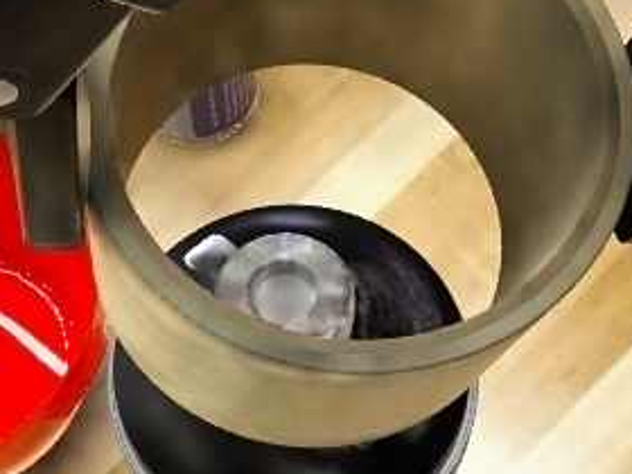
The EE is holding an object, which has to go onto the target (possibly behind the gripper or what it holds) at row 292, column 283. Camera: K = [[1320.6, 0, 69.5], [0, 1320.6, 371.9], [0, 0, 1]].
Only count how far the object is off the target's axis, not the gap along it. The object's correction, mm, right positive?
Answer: -4.0 mm
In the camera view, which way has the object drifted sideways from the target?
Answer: To the right
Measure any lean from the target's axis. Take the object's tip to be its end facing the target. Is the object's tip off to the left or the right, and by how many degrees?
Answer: The left, 6°
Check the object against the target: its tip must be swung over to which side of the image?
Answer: Right
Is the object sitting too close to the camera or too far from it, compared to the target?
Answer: Too close
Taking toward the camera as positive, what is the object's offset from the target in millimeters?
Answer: 3.4 mm
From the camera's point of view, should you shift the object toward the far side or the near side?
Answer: The far side
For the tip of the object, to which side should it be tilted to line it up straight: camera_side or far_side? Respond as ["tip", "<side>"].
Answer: ["tip", "camera_side"]
